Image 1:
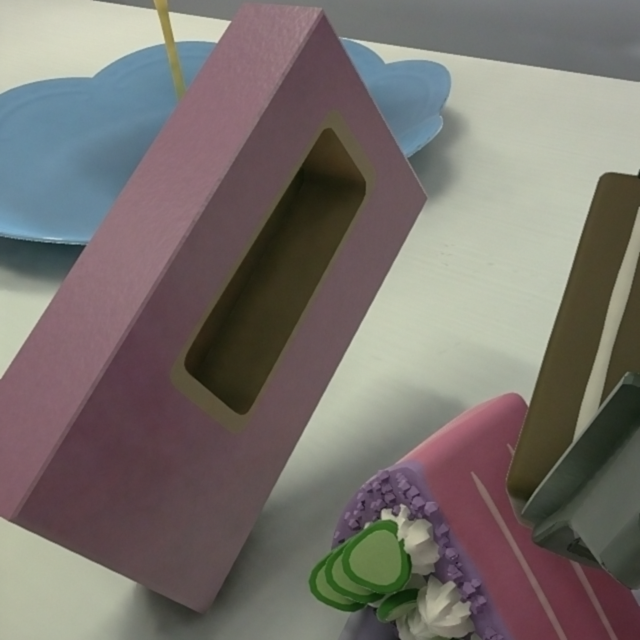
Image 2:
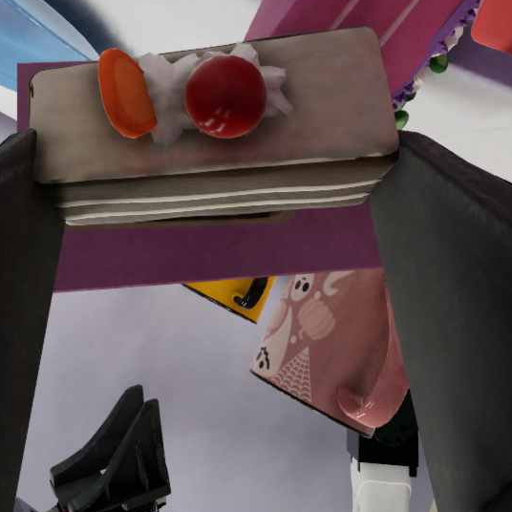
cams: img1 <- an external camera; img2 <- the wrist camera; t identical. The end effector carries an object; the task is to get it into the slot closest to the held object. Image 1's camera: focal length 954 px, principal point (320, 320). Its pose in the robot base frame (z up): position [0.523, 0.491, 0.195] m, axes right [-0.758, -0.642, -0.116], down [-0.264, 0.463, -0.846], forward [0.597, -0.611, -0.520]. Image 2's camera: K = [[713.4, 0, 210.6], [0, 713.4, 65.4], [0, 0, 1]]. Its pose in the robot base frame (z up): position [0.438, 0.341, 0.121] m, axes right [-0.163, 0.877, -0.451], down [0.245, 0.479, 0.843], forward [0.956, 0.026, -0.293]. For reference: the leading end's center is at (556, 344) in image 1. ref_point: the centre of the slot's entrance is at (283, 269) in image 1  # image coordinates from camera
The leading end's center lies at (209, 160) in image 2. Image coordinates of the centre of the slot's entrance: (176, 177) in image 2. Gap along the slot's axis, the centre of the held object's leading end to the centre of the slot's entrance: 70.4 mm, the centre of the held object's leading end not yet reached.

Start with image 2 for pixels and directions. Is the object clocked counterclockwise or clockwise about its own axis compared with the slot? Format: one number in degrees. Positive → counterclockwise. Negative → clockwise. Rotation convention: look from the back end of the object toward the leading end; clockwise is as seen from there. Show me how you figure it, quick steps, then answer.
Across its leading end, its midline runs from (64, 173) to (352, 146)
Matched to the slot, that would run from (64, 171) to (353, 149)
So it's rolled about 1° counterclockwise
Answer: +1
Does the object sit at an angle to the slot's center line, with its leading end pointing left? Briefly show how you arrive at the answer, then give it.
Leading end at (209, 160)
50 mm back along its center line: (210, 72)
If it were straight, that would be at (249, 115)
The difference has a component of 37.2 px left
At about 6.31 px/mm, that's 37.2 / 6.31 = 5.9 mm
Its back end leans asin(5.9 / 50) = 7° that way, so its leading end points right
Answer: no
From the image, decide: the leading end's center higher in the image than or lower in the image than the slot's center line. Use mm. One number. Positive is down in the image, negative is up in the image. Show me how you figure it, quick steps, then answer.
Leading end at (209, 160), slot at (176, 177)
Gap along the axis ≈ 70.4 mm
Pushed straight in, it lands at (182, 191)
Its miss has a component of 14.1 px down in the image
Scale that way ≈ 3.17 px/mm
Offset = 14.1 / 3.17 = 4.4 mm
Answer: +4.4
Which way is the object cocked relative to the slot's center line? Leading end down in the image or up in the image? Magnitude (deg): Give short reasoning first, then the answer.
Leading end at (209, 160)
50 mm back along its center line: (210, 72)
If it were straight, that would be at (249, 115)
The difference has a component of 42.6 px up in the image
At about 6.21 px/mm, that's 42.6 / 6.21 = 6.9 mm
Its back end leans asin(6.9 / 50) = 8° that way, so its leading end points down in the image
Answer: down, 8°
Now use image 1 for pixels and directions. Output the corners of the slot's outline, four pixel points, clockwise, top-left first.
(325, 116), (371, 190), (244, 420), (179, 365)
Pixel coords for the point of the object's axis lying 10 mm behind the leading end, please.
(610, 356)
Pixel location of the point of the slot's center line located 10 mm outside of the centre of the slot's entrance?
(317, 278)
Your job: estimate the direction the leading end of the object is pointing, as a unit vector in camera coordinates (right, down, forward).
[-0.88, -0.22, 0.42]
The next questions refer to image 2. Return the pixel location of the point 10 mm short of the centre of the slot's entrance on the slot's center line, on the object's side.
(179, 173)
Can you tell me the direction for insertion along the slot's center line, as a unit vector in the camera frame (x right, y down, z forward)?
[-0.12, 0.27, 0.96]
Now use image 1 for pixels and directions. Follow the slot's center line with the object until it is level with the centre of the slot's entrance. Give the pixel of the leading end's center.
(271, 264)
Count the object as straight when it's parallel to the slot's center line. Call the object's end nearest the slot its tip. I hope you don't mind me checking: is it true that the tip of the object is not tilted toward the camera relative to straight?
No
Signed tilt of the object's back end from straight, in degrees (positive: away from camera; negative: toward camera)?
+10°
